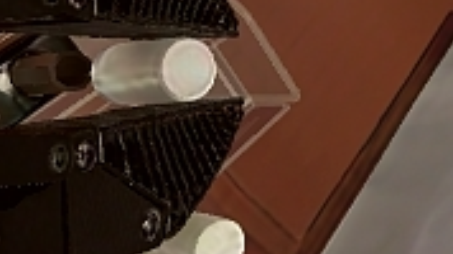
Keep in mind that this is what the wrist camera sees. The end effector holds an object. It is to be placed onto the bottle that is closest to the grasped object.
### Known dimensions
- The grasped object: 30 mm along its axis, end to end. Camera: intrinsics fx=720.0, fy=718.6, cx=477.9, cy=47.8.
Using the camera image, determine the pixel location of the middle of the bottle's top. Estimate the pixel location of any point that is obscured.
(71, 71)

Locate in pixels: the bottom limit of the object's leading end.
(124, 104)

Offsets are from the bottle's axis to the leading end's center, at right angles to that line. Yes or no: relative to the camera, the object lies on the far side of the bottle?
Yes

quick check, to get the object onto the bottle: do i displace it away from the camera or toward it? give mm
toward the camera, 3 mm

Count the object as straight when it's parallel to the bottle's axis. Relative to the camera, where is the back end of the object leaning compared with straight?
Away from the camera

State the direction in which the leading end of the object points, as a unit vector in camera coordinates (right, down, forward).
[-0.83, 0.06, 0.56]

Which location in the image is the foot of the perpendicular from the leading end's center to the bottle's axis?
(107, 67)

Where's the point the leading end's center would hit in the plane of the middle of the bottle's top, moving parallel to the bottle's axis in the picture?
(85, 77)

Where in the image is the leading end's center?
(121, 74)

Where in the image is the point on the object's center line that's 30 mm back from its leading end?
(189, 69)

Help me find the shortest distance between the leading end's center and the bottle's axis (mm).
4 mm

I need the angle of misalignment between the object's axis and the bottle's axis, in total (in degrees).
5 deg
